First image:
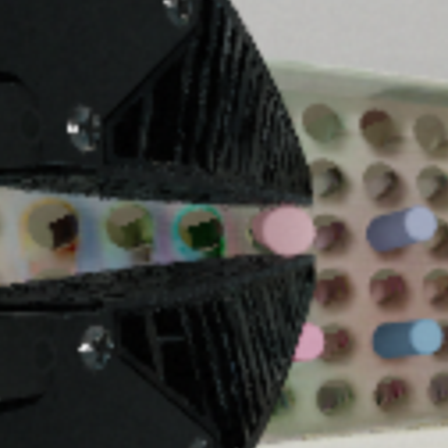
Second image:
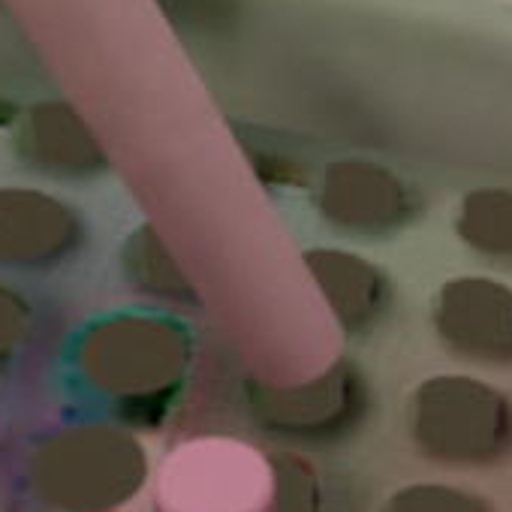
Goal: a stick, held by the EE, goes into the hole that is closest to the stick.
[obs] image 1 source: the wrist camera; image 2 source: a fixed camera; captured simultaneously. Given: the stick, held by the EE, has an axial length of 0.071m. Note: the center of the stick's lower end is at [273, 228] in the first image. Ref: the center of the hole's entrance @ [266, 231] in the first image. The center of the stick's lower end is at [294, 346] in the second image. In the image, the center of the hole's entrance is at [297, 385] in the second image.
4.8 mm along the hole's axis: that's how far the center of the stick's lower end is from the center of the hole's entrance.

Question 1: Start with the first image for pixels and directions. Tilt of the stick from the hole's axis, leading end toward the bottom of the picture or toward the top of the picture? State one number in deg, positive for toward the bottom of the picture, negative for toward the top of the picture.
-1
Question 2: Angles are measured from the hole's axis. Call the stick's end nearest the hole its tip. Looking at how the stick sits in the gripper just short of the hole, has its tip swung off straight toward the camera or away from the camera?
Its tip has swung 21° away from the camera.
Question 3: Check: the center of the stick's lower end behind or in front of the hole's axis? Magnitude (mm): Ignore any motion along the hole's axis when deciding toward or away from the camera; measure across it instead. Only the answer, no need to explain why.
0.3 mm in front
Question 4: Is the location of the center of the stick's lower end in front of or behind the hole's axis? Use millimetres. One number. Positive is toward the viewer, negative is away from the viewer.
0.3
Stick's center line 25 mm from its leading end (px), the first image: [277, 229]
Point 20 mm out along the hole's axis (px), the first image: [304, 220]
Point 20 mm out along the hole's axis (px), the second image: [300, 218]
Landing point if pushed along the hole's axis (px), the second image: [293, 383]
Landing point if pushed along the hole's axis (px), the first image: [265, 231]
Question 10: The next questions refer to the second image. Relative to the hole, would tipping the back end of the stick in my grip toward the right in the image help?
Yes
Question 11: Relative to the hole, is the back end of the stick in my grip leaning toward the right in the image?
No
